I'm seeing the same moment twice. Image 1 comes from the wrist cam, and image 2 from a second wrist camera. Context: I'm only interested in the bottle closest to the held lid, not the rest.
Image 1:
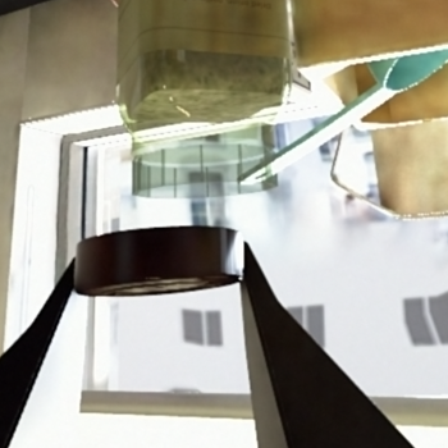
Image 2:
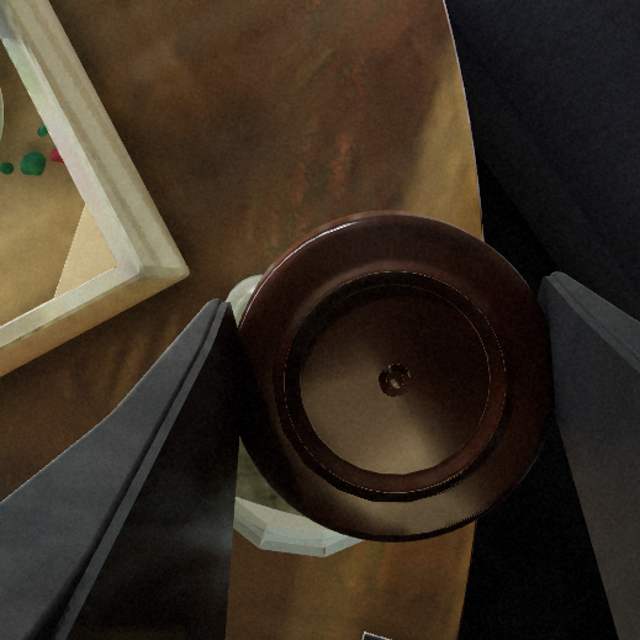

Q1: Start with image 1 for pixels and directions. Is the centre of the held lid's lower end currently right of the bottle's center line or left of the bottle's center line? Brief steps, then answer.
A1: Leading end at [160, 240], bottle at [205, 190]
Gap along the axis ≈ 11.5 mm
Pushed straight on, it lands at [160, 197]
Its miss has a component of 44.8 px left
Scale that way ≈ 3.68 px/mm
Offset = 44.8 / 3.68 = 12.2 mm
Final answer: left
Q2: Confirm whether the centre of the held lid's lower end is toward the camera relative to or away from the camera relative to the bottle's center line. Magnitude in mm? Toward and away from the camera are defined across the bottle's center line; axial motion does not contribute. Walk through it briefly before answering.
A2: Leading end at [160, 240], bottle at [205, 190]
Gap along the axis ≈ 11.5 mm
Pushed straight on, it lands at [160, 197]
Its miss has a component of 4.1 px away from the camera
Scale that way ≈ 0.38 px/mm
Offset = 4.1 / 0.38 = 10.8 mm
Final answer: away, 10.8 mm
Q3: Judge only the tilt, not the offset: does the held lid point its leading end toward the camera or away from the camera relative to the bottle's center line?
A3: away
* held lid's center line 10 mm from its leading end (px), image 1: [161, 280]
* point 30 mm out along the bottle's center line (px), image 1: [209, 315]
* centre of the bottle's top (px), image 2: [310, 430]
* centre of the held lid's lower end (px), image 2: [389, 362]
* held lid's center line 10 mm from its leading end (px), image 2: [393, 377]
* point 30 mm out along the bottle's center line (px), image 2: [305, 468]
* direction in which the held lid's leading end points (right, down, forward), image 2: [-0.05, -0.02, 1.00]
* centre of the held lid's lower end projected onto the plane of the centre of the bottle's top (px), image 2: [384, 356]
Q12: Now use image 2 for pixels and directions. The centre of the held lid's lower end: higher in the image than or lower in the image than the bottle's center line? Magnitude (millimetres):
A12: higher, 11.4 mm
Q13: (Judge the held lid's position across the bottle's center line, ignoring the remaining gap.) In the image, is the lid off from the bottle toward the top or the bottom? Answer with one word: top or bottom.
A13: top
